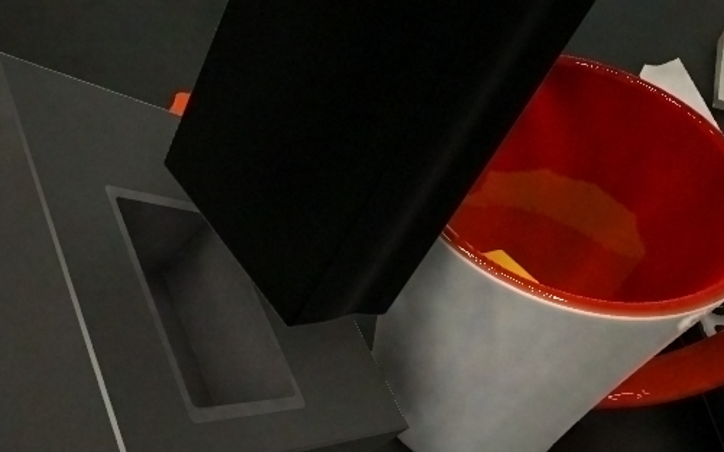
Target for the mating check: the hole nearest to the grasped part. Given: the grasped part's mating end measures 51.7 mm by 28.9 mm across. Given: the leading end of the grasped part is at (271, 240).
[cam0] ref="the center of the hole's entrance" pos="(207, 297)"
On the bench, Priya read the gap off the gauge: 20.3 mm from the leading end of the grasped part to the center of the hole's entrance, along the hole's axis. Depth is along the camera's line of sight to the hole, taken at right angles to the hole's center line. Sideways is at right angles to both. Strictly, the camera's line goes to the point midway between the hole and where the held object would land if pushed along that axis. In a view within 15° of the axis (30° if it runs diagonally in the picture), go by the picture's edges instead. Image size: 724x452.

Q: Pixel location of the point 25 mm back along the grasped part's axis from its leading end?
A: (324, 140)

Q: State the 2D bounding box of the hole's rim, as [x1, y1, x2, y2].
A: [114, 195, 297, 408]

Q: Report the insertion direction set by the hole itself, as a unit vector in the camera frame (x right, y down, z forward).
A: [-0.69, 0.57, 0.46]

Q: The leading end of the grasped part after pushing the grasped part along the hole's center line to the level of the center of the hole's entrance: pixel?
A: (215, 293)

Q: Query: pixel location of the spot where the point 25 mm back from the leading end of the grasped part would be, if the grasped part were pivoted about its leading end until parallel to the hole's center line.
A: (351, 164)

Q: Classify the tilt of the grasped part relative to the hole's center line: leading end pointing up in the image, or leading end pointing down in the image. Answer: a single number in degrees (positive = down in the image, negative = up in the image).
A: 16

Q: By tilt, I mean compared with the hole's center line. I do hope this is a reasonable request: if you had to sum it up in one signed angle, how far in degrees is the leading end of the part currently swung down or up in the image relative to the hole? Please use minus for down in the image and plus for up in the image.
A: -16°

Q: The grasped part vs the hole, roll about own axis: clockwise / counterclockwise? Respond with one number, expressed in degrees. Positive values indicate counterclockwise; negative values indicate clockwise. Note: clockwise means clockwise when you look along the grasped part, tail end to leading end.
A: 1

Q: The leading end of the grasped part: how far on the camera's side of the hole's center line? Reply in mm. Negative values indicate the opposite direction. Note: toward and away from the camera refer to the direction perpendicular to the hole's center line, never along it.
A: -3.2

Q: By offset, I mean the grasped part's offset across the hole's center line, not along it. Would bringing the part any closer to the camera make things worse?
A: No

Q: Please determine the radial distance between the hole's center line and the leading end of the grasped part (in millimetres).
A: 3.3
